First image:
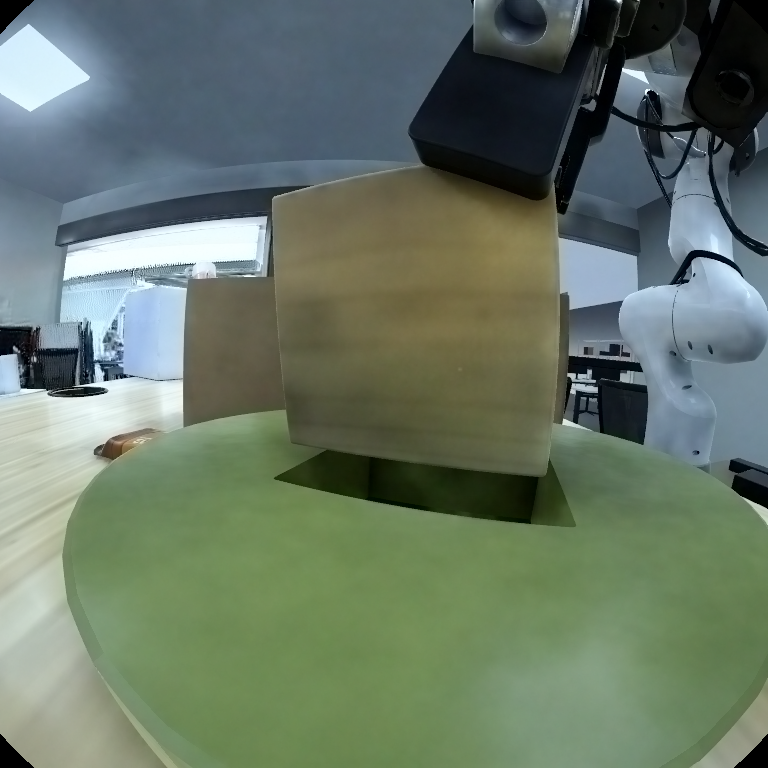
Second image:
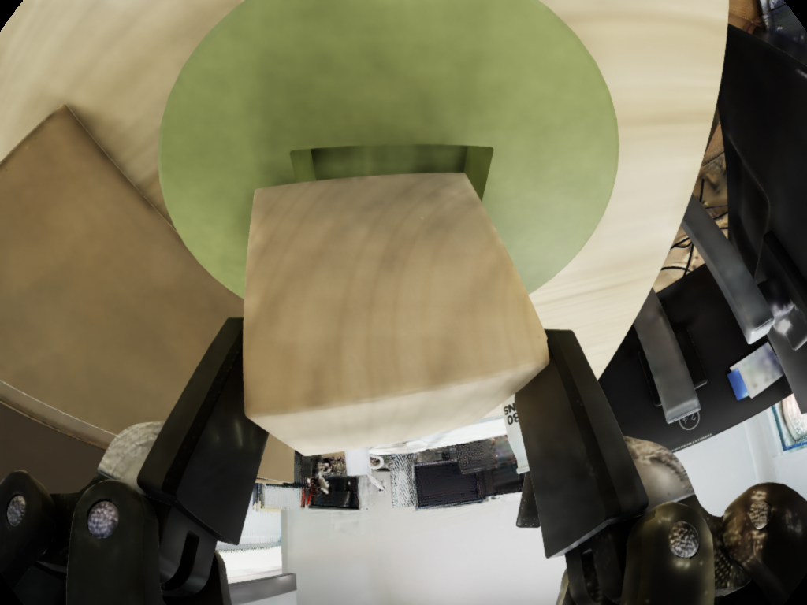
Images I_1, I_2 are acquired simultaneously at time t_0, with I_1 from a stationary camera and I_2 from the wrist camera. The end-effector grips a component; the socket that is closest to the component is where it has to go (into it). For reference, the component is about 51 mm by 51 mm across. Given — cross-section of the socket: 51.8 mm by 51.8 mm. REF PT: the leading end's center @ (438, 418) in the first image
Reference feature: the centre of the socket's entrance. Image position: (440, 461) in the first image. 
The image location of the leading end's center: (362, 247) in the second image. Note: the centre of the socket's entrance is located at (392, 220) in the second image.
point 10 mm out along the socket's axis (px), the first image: (443, 417)
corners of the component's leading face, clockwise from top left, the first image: (288, 444), (383, 386), (541, 396), (546, 479)
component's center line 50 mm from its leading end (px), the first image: (433, 206)
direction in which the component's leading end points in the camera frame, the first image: [0.04, 0.97, 0.24]
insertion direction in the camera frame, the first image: [-0.05, 0.99, 0.10]
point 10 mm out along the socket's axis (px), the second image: (393, 244)
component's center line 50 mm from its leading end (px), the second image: (398, 422)
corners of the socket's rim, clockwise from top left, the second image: (289, 150), (494, 147), (463, 272), (320, 277)
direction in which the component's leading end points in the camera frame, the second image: [-0.22, -0.84, 0.50]
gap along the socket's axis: 8 mm
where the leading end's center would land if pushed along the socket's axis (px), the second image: (362, 228)
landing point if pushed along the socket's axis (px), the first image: (435, 449)

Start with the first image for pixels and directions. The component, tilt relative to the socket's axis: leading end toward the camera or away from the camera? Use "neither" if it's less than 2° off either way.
away

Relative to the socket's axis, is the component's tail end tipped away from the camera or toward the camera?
toward

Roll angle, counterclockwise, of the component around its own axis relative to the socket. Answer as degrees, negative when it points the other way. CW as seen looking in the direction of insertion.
-4.3

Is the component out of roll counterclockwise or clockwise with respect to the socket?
clockwise

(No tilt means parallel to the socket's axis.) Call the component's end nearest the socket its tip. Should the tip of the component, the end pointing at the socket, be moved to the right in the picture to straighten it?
No

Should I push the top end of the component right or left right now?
Right

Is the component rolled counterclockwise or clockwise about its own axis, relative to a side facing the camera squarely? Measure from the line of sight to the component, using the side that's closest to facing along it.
clockwise

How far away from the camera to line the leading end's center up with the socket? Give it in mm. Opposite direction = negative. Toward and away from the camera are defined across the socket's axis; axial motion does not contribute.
-9

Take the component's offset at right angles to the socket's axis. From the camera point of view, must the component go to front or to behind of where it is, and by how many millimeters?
To front, 9 mm

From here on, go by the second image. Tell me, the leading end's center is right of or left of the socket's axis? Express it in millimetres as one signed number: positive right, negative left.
-9

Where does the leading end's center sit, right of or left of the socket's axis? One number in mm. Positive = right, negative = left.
-9

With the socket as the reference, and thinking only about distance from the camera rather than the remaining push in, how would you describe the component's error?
Further from the camera than the target
